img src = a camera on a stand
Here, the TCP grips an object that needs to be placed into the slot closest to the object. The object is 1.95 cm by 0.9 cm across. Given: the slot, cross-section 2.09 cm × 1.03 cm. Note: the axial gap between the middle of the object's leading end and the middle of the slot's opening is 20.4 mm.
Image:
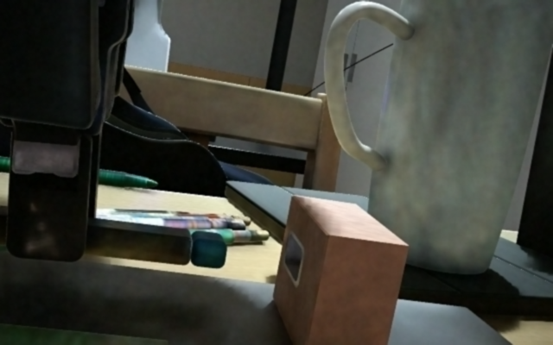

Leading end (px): [224, 251]
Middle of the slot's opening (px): [293, 256]
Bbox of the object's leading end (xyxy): [219, 233, 228, 270]
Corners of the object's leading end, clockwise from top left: [223, 233], [228, 243], [224, 270], [219, 257]
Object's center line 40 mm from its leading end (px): [98, 236]
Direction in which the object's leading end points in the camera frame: [0.97, 0.14, 0.18]
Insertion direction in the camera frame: [0.97, 0.15, 0.19]
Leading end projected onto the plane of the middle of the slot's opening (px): [284, 258]
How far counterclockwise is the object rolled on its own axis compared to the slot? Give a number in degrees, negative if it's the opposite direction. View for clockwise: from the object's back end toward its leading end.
6
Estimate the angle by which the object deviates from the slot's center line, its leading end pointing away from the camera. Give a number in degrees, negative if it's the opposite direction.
-1
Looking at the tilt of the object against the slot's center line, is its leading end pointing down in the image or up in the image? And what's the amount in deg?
Up, 1°
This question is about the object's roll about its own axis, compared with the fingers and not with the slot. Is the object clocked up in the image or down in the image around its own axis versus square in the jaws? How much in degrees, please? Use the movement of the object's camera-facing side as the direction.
Up, 10°
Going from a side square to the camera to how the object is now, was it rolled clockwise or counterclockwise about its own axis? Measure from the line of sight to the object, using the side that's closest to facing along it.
Clockwise
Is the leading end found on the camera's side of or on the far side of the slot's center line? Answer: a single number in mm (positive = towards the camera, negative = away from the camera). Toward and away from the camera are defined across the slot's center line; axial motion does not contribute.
-12.0
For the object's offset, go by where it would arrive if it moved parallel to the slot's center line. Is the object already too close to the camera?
No
